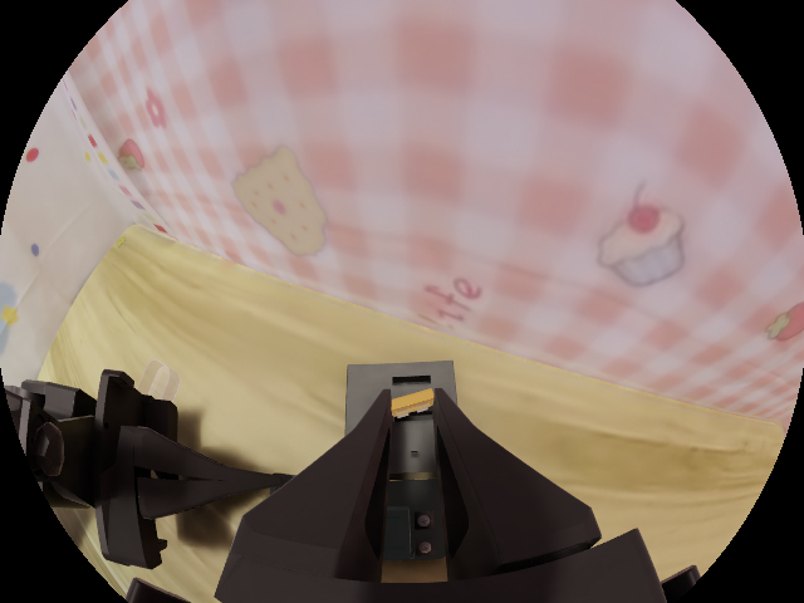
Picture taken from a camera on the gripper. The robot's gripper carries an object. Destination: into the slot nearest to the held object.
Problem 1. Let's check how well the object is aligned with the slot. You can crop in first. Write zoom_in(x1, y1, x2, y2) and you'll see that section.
zoom_in(330, 350, 460, 480)
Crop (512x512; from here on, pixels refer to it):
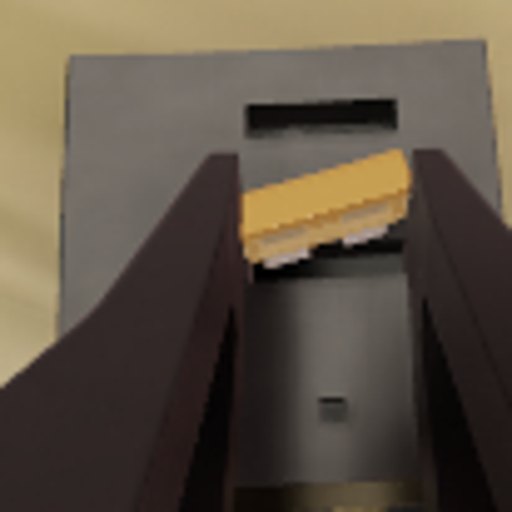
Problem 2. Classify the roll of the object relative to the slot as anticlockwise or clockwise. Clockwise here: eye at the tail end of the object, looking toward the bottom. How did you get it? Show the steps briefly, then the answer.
Across its bottom, its midline runs from (267, 266) to (384, 232)
Matched to the slot, that would run from (265, 252) to (387, 246)
So it's rolled about 15° anticlockwise
Answer: Anticlockwise
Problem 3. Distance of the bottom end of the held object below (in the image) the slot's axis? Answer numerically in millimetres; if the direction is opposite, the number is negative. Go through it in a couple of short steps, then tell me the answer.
Bottom at (326, 249), slot at (327, 261)
Gap along the axis ≈ 5.7 mm
Pushed straight in, it lands at (326, 257)
Its miss has a component of 3.6 px toward the top of the picture
Scale that way ≈ 8.09 px/mm
Offset = 3.6 / 8.09 = 0.4 mm
Answer: -0.4
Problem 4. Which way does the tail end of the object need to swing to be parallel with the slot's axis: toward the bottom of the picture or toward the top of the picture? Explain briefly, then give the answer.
Bottom at (326, 249)
10 mm back along its center line: (323, 219)
If it were straight, that would be at (325, 233)
The difference has a component of 13.5 px toward the top of the picture
At about 9.06 px/mm, that's 13.5 / 9.06 = 1.5 mm
Its tail end leans asin(1.5 / 10) = 9° that way, so its bottom points toward the bottom of the picture
Answer: Down
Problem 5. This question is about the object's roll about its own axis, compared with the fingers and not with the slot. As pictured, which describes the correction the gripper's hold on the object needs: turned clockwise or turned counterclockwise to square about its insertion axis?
It needs to be turned clockwise.
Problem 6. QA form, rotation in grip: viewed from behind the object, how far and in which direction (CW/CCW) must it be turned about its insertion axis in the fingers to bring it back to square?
16° CW
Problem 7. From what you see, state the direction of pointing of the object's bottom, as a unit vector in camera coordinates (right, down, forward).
[0.07, 0.66, 0.75]
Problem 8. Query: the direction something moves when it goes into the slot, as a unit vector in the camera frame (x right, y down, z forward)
[0.05, 0.54, 0.84]
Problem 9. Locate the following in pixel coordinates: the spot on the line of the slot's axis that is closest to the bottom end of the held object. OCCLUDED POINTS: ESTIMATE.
(326, 253)
